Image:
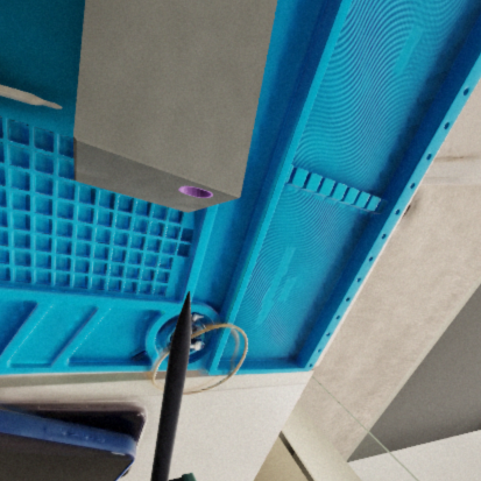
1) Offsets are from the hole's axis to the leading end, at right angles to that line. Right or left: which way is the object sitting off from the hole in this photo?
right
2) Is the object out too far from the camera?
No
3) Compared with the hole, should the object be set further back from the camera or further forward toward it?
Further back
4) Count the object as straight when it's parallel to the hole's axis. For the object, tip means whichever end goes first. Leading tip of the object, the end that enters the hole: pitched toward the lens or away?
Toward the lens
